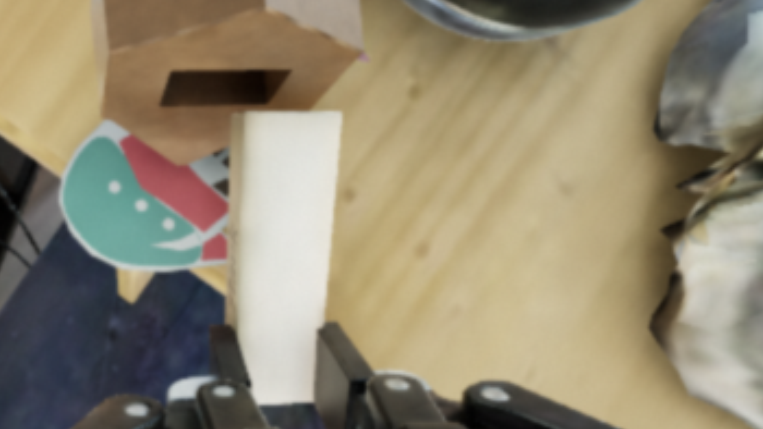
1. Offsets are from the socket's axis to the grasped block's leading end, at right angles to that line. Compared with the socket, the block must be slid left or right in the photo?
Left

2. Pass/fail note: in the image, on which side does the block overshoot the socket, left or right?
Right

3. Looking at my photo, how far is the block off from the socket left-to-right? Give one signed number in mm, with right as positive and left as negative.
+14.2 mm

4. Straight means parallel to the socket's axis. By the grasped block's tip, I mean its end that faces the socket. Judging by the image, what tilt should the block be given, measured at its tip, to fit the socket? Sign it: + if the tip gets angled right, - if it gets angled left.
-8.3°

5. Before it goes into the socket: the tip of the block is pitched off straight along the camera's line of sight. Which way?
Toward the lens

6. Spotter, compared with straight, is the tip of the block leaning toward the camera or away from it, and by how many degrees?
Toward the camera, 19.1°

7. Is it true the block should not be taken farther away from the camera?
Yes

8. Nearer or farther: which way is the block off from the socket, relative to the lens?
Farther

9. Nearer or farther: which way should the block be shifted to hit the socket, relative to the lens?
Nearer
